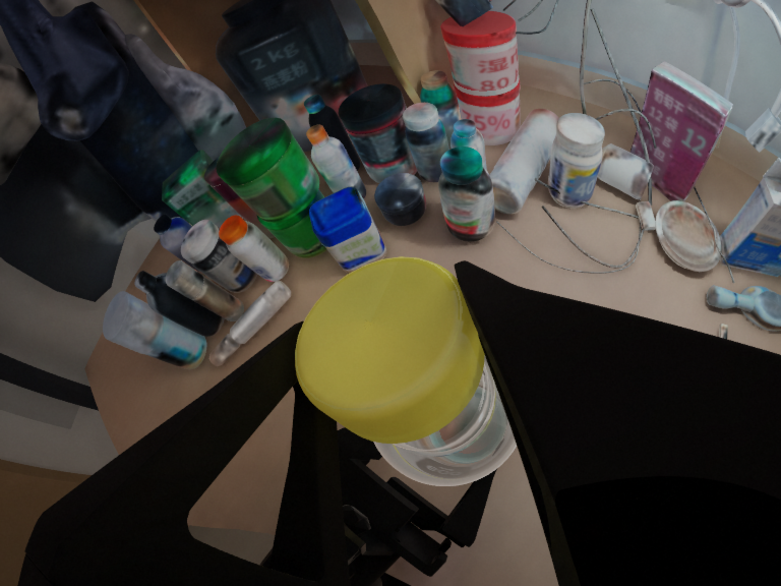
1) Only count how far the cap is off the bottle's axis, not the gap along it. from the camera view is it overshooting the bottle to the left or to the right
to the left
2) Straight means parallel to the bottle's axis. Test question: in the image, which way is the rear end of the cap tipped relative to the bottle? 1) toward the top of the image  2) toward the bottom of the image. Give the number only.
1
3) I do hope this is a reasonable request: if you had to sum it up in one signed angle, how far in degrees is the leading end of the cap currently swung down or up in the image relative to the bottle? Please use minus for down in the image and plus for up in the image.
-17°
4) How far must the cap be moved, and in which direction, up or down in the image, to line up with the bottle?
3.4 mm down
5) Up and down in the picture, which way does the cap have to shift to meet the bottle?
Down
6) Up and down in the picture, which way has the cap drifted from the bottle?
Up
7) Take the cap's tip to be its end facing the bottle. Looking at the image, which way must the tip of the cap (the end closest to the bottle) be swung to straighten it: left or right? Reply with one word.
left
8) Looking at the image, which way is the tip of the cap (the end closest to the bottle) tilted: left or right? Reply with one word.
right
